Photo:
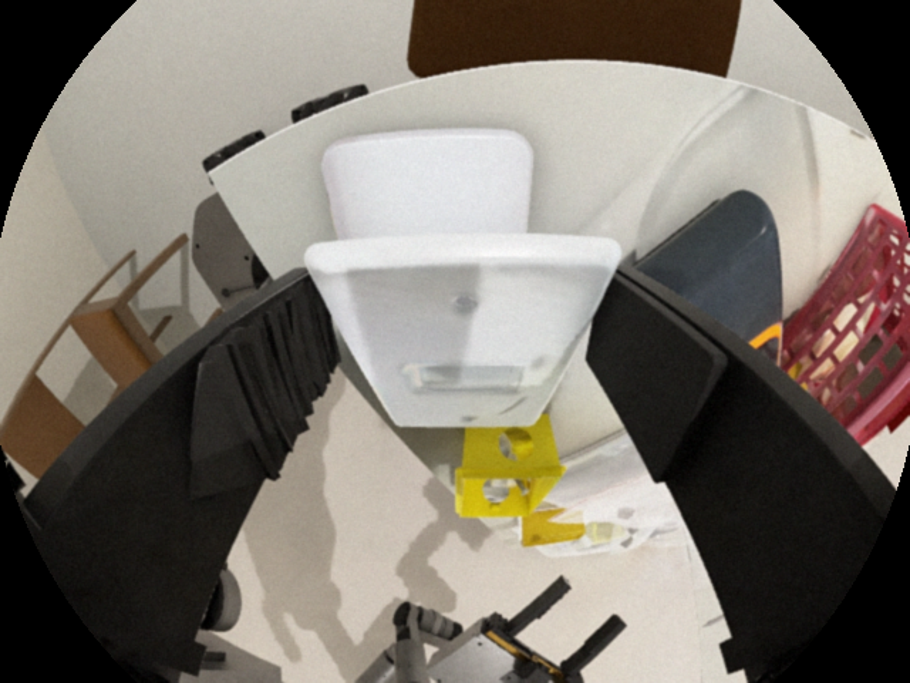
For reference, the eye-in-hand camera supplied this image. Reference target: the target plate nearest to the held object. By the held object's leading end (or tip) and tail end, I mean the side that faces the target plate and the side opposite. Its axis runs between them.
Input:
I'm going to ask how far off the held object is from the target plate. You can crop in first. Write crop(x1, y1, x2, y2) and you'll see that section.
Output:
crop(200, 60, 680, 540)
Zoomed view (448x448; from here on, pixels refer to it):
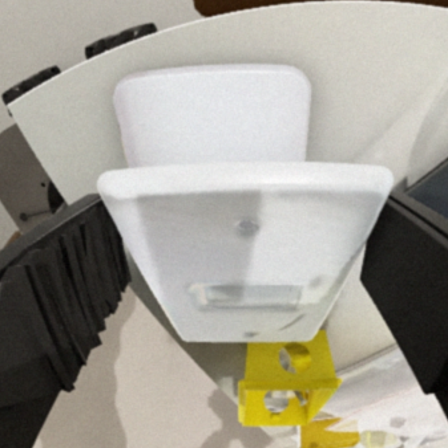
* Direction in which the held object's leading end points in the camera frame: [0.00, -0.84, 0.55]
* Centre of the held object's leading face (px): (247, 283)
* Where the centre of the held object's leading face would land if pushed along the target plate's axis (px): (246, 233)
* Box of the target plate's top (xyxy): [108, 71, 313, 299]
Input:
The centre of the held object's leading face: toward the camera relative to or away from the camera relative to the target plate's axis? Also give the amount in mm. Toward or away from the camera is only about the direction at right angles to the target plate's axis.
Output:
10.4 mm away
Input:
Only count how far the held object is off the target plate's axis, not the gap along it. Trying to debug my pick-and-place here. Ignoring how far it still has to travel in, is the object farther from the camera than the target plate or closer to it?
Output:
Farther
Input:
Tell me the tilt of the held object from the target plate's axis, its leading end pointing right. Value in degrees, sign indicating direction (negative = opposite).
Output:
-1.2
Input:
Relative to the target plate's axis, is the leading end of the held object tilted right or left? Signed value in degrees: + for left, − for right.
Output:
1.2
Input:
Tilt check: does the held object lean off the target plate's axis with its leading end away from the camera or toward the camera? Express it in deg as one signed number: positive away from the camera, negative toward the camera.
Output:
-11.4
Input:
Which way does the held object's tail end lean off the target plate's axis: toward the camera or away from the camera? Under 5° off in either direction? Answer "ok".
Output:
Away
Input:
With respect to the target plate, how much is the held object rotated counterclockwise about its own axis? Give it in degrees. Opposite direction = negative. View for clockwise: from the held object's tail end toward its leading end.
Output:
0.4
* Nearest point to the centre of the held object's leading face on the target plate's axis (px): (211, 261)
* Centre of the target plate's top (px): (216, 212)
